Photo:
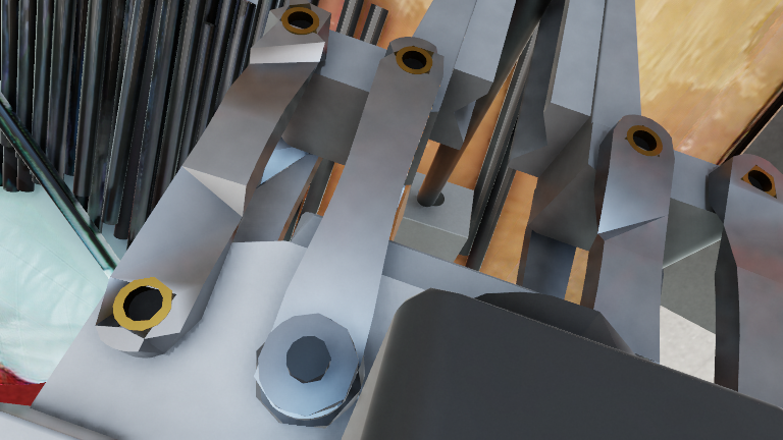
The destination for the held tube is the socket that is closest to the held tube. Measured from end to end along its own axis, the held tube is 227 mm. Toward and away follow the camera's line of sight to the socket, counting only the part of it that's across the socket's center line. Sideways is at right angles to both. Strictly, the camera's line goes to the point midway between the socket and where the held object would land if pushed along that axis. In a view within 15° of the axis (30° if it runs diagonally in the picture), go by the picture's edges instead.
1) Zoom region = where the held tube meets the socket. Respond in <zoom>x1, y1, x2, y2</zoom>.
<zoom>370, 140, 490, 260</zoom>
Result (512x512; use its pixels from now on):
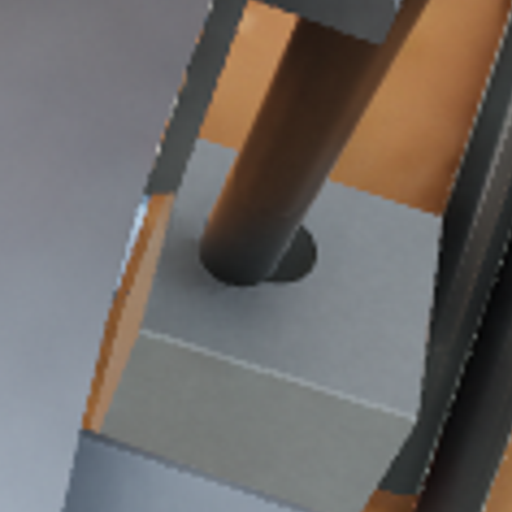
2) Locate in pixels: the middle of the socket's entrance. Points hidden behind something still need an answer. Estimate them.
(261, 241)
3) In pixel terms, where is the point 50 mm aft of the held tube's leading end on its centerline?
(311, 106)
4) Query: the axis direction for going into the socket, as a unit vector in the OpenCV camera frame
[-0.23, 0.61, 0.76]
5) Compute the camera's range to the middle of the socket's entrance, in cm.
27.9 cm
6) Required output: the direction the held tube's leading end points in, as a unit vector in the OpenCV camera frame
[-0.10, 0.30, 0.95]
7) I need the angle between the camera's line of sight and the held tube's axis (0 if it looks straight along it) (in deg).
23°
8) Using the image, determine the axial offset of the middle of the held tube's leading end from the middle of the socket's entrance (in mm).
4 mm
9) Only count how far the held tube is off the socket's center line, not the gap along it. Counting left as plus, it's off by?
2 mm
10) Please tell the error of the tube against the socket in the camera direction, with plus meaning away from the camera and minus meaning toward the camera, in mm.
-8 mm
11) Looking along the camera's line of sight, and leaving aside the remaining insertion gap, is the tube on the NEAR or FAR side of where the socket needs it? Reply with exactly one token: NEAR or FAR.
NEAR
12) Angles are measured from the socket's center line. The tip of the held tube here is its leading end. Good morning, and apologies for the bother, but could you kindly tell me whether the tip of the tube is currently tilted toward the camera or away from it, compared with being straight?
Away
